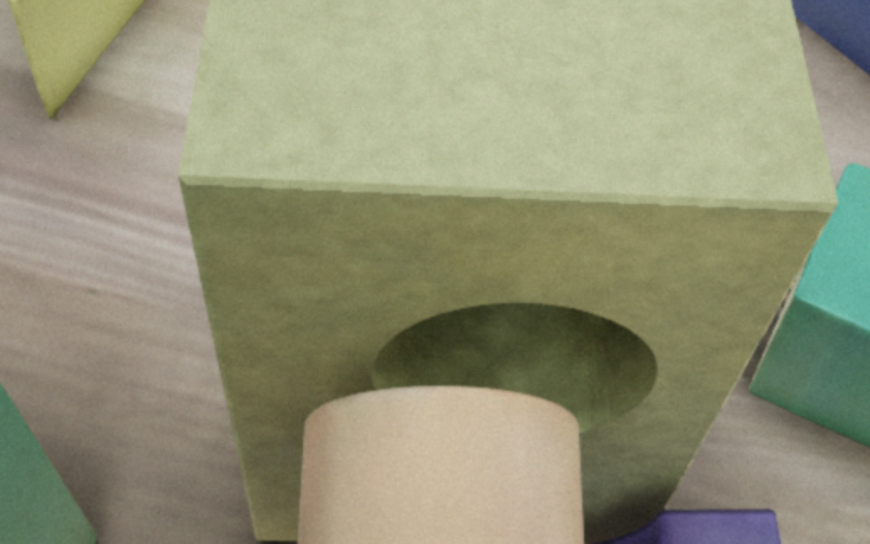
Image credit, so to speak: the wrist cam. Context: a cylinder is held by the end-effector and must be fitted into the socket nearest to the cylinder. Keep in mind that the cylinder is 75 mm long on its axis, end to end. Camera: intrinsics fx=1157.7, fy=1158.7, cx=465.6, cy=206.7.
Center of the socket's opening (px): (512, 379)
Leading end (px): (440, 423)
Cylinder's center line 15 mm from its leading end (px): (439, 532)
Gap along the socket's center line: 7.0 mm
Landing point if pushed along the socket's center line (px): (441, 379)
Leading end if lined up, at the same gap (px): (513, 424)
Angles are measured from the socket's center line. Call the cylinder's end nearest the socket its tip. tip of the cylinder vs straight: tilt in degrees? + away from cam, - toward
-11°
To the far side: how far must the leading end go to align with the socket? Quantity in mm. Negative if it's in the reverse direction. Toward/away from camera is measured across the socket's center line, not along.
0.3
